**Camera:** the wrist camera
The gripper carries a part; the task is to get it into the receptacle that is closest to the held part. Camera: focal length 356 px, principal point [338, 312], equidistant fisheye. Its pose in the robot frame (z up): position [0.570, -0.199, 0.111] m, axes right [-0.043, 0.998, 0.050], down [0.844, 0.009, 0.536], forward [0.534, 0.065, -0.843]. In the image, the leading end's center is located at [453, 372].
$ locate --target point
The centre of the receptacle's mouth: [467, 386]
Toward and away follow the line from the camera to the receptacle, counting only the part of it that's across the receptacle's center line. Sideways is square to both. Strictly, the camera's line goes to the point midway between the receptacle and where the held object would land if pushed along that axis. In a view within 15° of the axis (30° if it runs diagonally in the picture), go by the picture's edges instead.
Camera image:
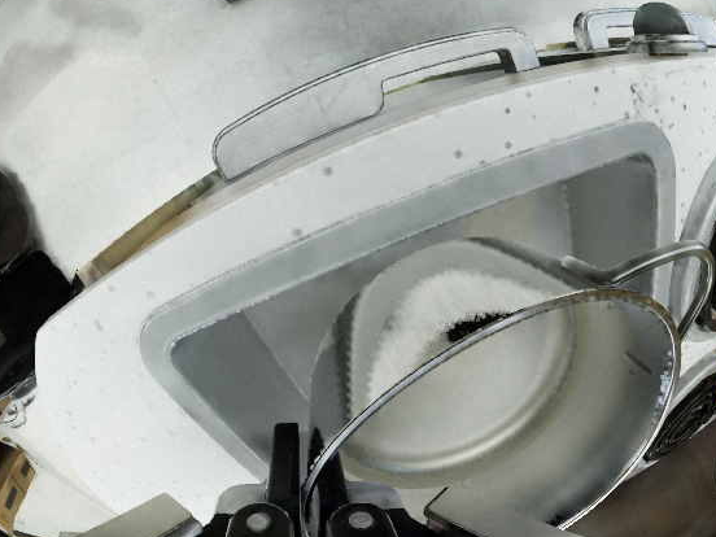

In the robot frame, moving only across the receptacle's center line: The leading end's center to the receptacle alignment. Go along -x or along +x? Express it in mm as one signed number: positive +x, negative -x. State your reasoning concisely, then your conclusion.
Move right ≈ 2.9 mm, along [-0.53, 0.85, 0.00]
Move to the far side ≈ 20.1 mm, along [0.85, 0.53, 0.00]
x: 2.9 × -0.53 + 20.1 × 0.85 = 15.5 mm
Answer: 15.5

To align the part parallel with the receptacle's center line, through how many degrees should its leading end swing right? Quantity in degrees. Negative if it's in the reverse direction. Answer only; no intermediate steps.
5

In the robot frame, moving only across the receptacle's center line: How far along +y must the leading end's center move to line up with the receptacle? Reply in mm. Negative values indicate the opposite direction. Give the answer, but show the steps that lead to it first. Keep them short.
Move right ≈ 2.9 mm, along [-0.53, 0.85, 0.00]
Move to the far side ≈ 20.1 mm, along [0.85, 0.53, 0.00]
y: 2.9 × 0.85 + 20.1 × 0.53 = 13.1 mm
Answer: 13.1

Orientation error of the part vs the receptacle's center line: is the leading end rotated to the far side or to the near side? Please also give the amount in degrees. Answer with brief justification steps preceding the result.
If it were straight, the part would be seen about 47° from end-on
It's seen about 44° from end-on
Its tail end leans 47 - 44 = 3° to the near side, so its leading end points to the far side
Answer: 3° to the far side

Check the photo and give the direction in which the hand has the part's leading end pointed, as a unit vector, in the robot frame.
[0.09, -0.04, -1.00]

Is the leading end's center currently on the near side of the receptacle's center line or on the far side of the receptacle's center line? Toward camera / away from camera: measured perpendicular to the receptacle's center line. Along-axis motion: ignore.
near side

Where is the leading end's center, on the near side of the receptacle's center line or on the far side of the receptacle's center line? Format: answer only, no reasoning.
near side

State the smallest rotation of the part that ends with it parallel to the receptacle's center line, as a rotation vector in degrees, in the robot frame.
[2, 5, 0]

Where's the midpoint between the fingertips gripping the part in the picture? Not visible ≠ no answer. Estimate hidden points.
[306, 446]

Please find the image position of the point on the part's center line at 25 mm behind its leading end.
[476, 412]

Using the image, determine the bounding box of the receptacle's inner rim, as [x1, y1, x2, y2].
[156, 147, 655, 513]

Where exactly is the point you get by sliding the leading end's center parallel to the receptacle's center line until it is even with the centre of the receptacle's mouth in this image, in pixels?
[449, 361]
